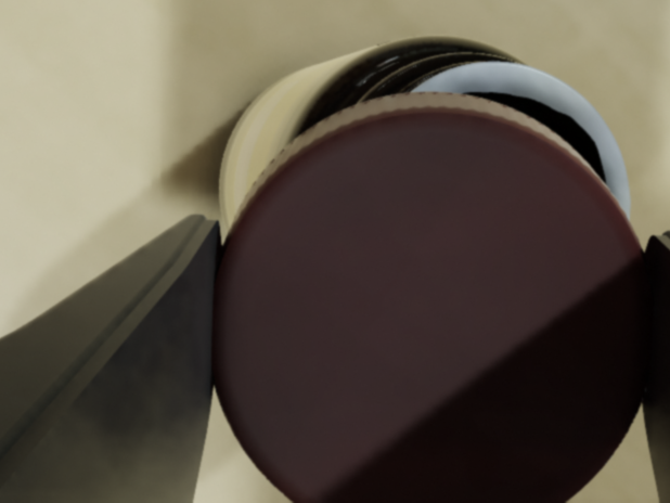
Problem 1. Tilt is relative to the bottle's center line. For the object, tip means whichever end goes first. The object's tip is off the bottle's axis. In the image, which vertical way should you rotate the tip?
Down

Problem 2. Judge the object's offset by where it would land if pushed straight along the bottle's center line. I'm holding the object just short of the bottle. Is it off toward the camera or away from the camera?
It's off toward the camera.

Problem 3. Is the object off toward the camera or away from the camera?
toward the camera

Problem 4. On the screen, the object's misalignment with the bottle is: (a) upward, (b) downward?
(b) downward

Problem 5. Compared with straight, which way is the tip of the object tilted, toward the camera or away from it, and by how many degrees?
Away from the camera, 12°
